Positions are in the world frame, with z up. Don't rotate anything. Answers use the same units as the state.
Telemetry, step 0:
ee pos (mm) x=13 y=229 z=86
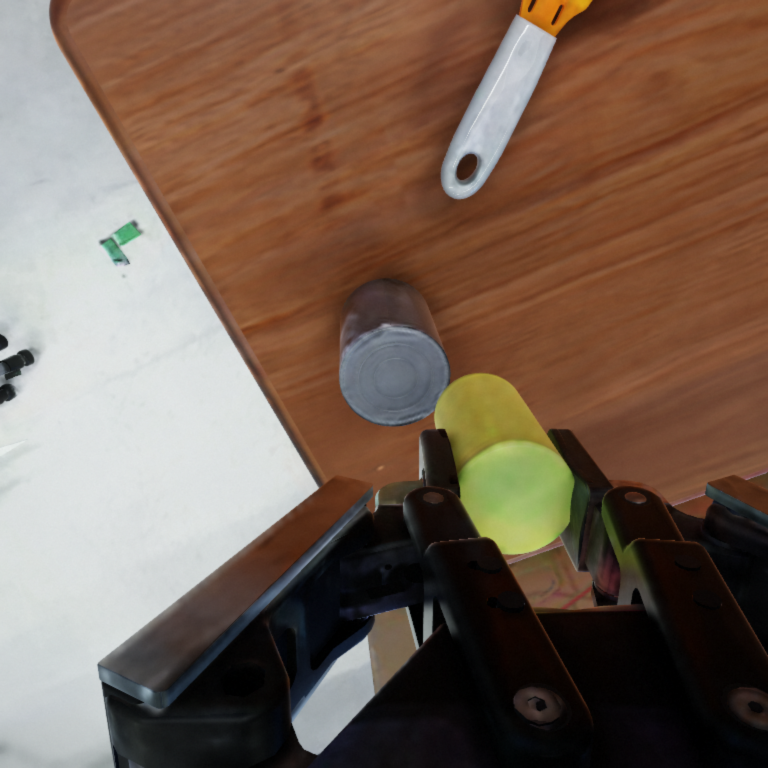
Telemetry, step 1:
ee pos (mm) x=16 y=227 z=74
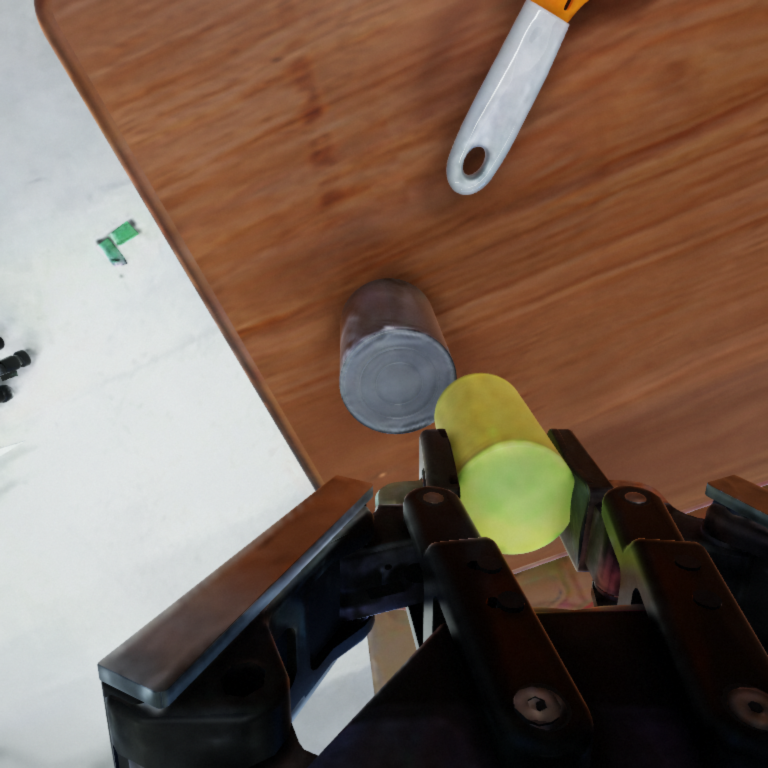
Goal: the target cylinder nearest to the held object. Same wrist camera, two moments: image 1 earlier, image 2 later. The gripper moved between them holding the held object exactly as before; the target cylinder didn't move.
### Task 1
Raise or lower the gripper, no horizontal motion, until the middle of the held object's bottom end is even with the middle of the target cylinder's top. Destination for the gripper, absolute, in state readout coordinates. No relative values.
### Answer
x=16 y=227 z=50
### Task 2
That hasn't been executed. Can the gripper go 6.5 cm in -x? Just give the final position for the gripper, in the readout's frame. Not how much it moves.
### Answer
x=-49 y=227 z=74
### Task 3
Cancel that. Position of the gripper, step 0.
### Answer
x=13 y=229 z=86
